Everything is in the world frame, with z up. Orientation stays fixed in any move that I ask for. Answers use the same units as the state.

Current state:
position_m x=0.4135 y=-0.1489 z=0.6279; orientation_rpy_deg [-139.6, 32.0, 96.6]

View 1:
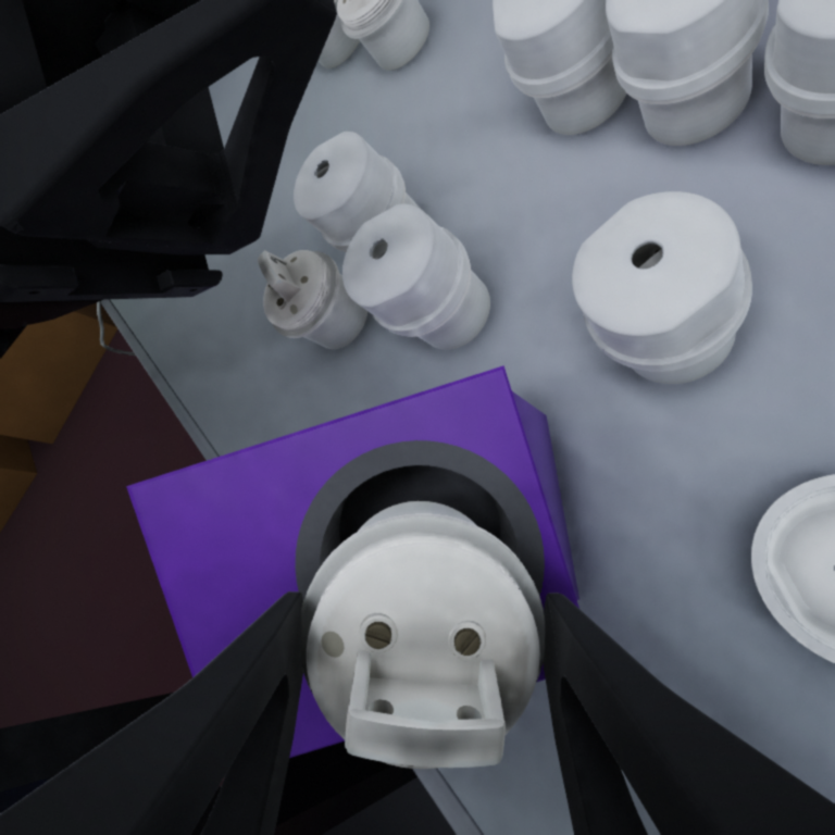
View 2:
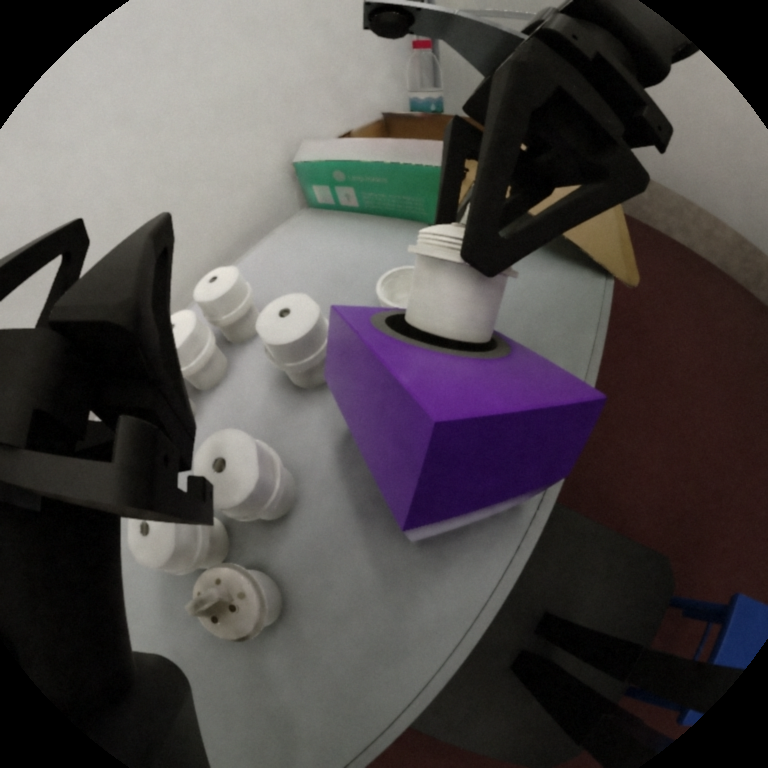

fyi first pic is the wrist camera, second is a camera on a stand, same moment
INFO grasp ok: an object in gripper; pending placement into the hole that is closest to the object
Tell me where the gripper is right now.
x=0.4135 y=-0.1489 z=0.6279
